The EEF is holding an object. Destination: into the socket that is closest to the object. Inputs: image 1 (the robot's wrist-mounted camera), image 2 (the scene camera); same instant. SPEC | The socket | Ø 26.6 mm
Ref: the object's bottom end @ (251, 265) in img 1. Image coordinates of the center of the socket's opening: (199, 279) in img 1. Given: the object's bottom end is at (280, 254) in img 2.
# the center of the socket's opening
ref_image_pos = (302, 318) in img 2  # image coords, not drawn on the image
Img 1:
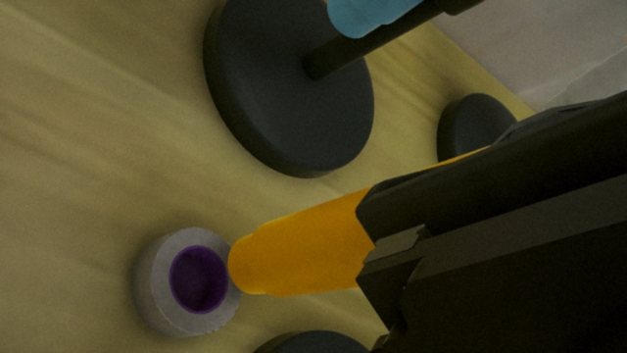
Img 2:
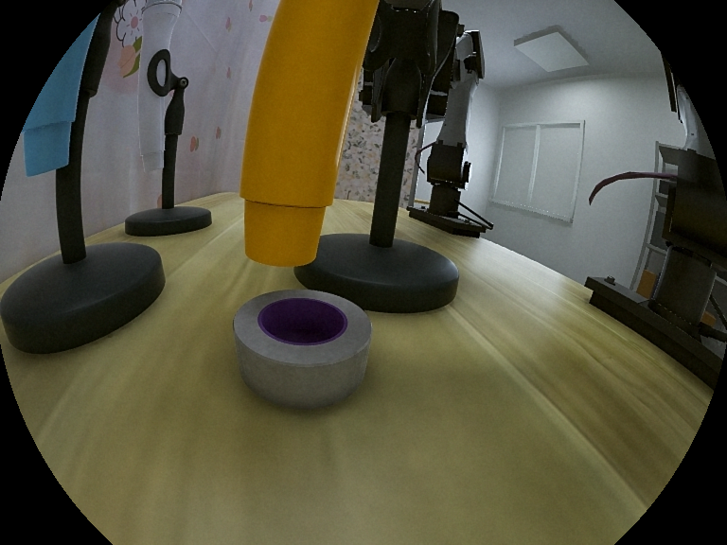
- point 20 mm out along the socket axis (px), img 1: (226, 271)
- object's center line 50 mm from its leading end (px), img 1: (330, 246)
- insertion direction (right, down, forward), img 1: [-0.66, 0.26, 0.70]
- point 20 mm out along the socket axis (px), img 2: (305, 258)
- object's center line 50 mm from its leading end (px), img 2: (301, 104)
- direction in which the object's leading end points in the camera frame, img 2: [-0.18, 0.92, 0.34]
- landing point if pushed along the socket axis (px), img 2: (279, 298)
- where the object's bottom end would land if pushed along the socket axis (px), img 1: (228, 271)

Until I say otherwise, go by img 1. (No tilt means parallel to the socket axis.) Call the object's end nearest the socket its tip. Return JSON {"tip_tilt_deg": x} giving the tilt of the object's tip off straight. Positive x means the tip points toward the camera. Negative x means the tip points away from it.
{"tip_tilt_deg": -2.1}

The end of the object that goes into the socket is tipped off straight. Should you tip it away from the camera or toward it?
toward

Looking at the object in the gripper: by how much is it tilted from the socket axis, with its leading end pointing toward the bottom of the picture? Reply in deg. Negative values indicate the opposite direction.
-1.3

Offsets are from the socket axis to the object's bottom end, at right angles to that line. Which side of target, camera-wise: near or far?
Far.

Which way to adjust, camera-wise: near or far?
Near.
